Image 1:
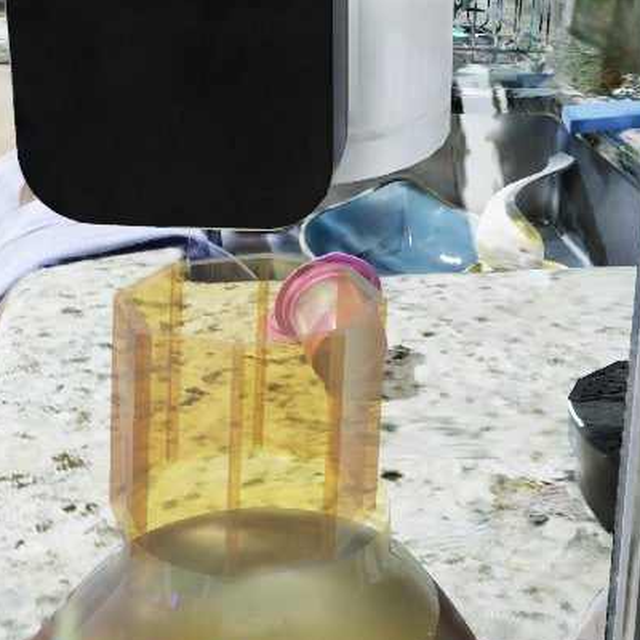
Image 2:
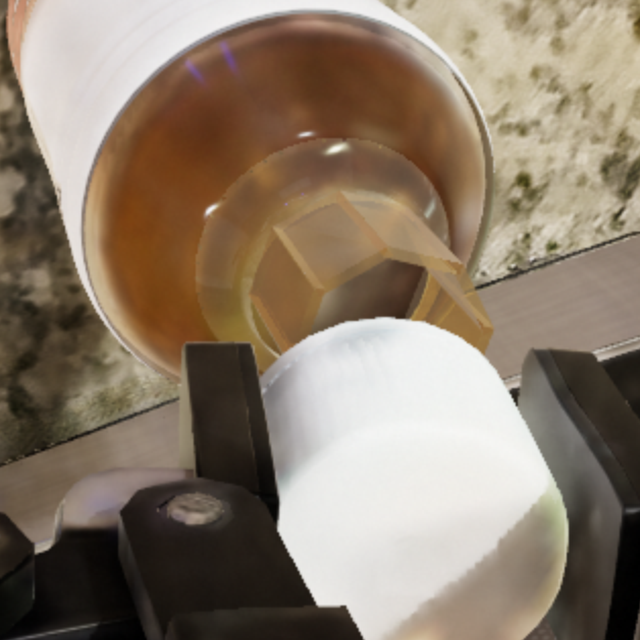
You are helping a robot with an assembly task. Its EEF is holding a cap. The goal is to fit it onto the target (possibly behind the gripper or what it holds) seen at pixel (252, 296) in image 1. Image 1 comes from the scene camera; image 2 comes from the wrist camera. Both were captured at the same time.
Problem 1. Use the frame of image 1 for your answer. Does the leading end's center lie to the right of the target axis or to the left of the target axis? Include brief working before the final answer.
Leading end at (273, 113), target at (252, 296)
Gap along the axis ≈ 19.8 mm
Pushed straight on, it lands at (265, 329)
Its miss has a component of 14.2 px right
Scale that way ≈ 11.2 px/mm
Offset = 14.2 / 11.2 = 1.3 mm
Answer: Right
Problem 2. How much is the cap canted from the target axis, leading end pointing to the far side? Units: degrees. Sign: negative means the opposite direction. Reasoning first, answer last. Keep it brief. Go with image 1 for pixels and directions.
If it were straight, the cap would be seen about 77° from end-on
It's seen about 68° from end-on
Its back end leans 77 - 68 = 9° to the near side, so its leading end points to the far side
Answer: 9
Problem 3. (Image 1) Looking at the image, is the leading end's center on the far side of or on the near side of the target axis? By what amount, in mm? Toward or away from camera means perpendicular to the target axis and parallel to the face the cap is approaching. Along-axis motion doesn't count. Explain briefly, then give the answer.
Image 1: leading end at (273, 113), target at (252, 296)
Image 2: leading end at (376, 445), target at (392, 344)
Let g be the gap along the axis, d the offset away from image 1's camera, and s the offset to the right in image 1
s ≈ 1.3 mm
In image 1 it looks 15.6 mm out along the axis: 0.93 g + 0.36 d = 15.6
In image 2 it looks -7.8 mm across the axis (right is positive): 0.9 d - 0.44 s = -7.8
Solving: g = 19.9 mm, d = -8.0 mm
Answer: Near side, 8.0 mm
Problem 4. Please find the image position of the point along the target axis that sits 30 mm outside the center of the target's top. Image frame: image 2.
(480, 461)
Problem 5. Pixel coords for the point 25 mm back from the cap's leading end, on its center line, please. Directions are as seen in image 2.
(411, 576)
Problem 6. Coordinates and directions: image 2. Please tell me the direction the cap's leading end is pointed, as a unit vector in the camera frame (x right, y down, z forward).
[0.00, -0.43, 0.90]
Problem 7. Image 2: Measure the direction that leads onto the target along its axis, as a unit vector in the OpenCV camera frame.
[-0.16, -0.39, 0.91]
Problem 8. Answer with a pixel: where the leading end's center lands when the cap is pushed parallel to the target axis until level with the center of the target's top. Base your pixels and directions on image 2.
(328, 369)
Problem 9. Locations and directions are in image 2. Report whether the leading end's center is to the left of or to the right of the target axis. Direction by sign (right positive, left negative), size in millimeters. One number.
-7.7
